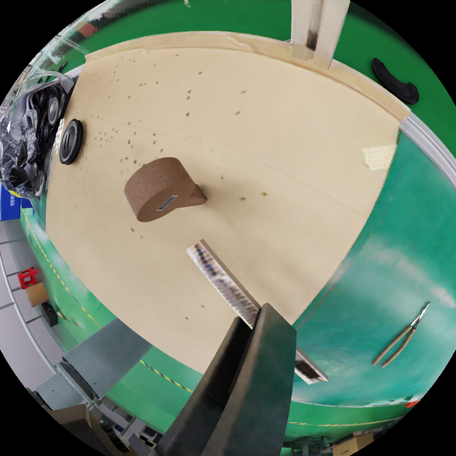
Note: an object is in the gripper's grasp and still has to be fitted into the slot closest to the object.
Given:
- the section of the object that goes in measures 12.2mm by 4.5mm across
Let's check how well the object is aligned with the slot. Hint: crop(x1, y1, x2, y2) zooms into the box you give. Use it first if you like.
crop(90, 180, 240, 330)
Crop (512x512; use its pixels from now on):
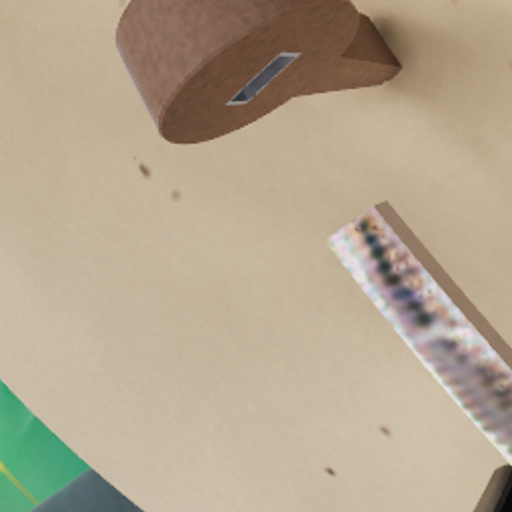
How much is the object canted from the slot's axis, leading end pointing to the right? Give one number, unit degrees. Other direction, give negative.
-4.1
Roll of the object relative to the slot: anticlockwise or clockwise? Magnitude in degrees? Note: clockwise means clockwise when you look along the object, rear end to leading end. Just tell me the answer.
anticlockwise, 5.7°
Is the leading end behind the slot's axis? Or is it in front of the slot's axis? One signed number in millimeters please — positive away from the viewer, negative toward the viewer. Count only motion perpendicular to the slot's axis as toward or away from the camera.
-4.4
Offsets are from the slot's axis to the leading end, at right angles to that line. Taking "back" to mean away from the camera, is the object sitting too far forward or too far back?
too far forward
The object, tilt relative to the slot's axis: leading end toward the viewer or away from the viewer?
away
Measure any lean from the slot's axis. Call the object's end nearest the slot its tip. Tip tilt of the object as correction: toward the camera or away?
As correction, the tip should be tilted 4.2° toward the camera.
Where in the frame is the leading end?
(352, 216)
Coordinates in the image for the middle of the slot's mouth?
(262, 79)
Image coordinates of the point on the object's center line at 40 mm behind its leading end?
(503, 401)
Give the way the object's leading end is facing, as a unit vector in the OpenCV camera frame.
[-0.63, -0.77, 0.09]
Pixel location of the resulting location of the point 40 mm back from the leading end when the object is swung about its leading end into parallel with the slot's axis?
(486, 407)
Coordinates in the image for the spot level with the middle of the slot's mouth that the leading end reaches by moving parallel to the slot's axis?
(259, 71)
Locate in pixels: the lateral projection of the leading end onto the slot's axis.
(351, 219)
